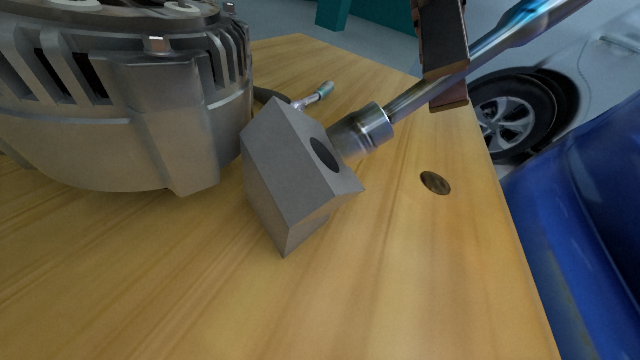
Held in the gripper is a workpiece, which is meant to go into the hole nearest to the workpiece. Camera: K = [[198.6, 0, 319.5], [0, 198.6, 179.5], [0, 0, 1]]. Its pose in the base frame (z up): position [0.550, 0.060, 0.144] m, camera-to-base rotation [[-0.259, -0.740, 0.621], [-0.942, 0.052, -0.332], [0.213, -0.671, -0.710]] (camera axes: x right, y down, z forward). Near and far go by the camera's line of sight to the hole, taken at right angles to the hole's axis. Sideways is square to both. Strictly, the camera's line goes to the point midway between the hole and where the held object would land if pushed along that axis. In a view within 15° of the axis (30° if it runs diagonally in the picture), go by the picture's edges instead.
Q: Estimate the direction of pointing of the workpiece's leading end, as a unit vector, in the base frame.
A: [0.00, 0.73, -0.69]

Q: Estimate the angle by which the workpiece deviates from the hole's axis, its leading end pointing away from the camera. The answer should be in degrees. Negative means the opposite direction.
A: -7

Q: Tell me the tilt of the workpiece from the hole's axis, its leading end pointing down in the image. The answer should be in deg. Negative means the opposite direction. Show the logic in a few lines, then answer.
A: Leading end at (336, 148)
50 mm back along its center line: (404, 106)
If it were straight, that would be at (400, 96)
The difference has a component of 10.1 px down in the image
At about 1.61 px/mm, that's 10.1 / 1.61 = 6.3 mm
Its tail end leans asin(6.3 / 50) = 7° that way, so its leading end points up in the image
Answer: -7

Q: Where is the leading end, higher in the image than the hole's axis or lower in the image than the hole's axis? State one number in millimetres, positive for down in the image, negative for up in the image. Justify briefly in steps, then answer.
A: Leading end at (336, 148), hole at (325, 154)
Gap along the axis ≈ 8.9 mm
Pushed straight in, it lands at (327, 156)
Its miss has a component of 2.4 px down in the image
Scale that way ≈ 1.41 px/mm
Offset = 2.4 / 1.41 = 1.7 mm
Answer: 1.7

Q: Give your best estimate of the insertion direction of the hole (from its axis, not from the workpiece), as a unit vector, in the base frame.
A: [0.00, 0.60, -0.80]

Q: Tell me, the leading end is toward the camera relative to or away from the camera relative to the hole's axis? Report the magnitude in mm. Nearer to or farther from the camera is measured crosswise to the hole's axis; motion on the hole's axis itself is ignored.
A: Hard to tell from this view: somewhere between 4.0 mm toward and 7.0 mm away. A closer look or another angle would help.
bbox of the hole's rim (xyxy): [309, 137, 339, 173]
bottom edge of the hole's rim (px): (339, 172)
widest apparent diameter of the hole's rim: 45 px
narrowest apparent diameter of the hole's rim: 12 px
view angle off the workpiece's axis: 84°
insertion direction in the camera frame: [-0.74, 0.57, 0.37]
